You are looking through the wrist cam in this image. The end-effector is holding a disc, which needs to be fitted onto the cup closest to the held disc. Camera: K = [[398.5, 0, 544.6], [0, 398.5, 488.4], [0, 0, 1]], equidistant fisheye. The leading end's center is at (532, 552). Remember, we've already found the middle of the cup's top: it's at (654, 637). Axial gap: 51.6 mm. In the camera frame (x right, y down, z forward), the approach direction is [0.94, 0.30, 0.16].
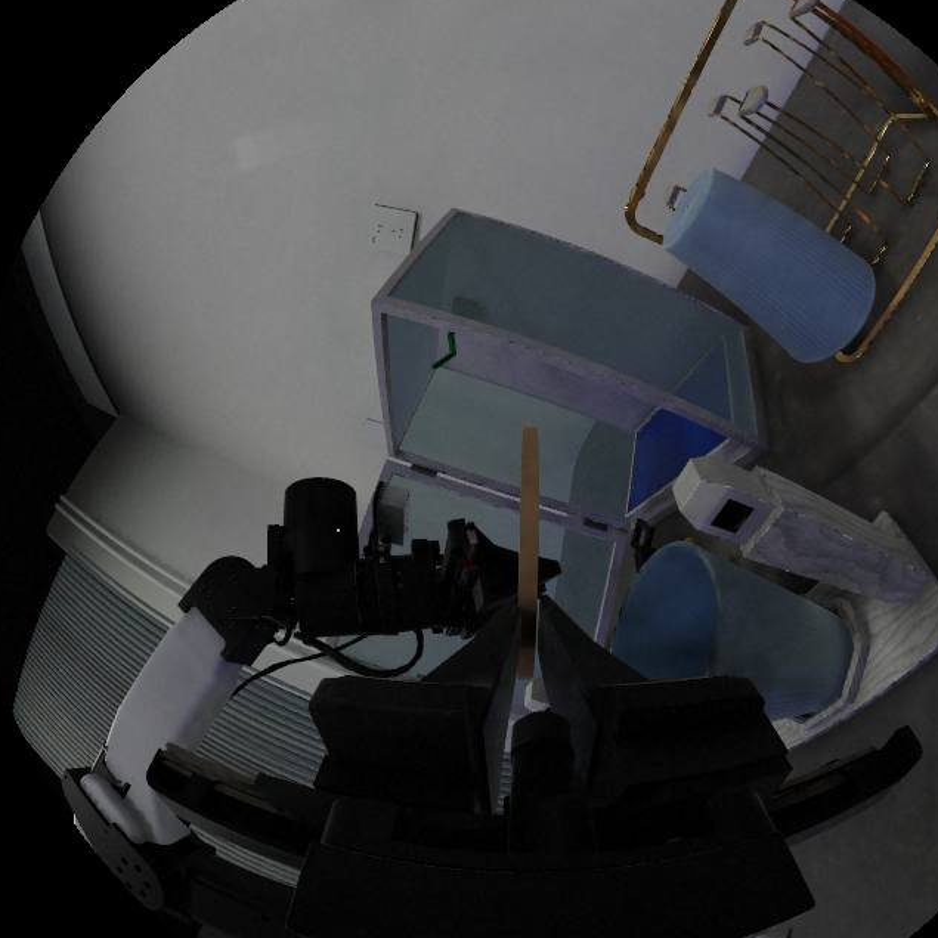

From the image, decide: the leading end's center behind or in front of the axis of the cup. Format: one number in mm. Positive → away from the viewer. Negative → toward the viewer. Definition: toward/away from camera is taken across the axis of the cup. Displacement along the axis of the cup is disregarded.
31.6

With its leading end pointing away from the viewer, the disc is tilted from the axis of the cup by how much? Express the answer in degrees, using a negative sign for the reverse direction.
-9

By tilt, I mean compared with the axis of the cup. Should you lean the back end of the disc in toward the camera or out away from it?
toward

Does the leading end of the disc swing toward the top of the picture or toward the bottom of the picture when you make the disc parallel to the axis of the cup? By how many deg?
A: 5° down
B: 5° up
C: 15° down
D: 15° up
C

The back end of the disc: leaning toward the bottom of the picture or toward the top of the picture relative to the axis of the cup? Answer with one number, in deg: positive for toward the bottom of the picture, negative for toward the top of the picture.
15

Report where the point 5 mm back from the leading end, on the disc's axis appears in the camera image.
(521, 552)

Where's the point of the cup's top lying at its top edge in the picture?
(677, 539)

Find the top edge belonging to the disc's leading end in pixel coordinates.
(534, 433)

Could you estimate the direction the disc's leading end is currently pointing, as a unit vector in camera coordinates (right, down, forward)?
[1.00, 0.03, 0.06]

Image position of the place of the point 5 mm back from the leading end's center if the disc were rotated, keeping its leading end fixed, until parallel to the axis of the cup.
(521, 549)

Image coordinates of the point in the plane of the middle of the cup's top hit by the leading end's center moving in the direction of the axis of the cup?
(634, 580)
